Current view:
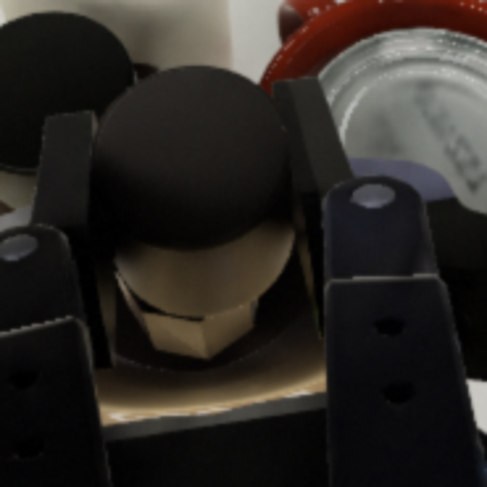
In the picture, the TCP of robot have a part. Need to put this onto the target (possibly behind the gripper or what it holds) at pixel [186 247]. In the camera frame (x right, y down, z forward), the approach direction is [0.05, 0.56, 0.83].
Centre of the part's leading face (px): [202, 225]
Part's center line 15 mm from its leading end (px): [195, 183]
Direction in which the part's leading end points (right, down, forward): [0.05, 0.61, 0.79]
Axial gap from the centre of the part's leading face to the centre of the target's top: 9.0 mm
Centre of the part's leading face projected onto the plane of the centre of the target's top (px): [206, 245]
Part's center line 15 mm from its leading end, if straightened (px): [195, 189]
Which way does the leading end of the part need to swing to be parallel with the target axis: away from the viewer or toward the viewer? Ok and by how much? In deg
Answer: Away, 4°
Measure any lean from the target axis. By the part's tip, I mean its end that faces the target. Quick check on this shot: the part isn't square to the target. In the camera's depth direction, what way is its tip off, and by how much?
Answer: Toward the camera, 4°
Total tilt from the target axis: 4°
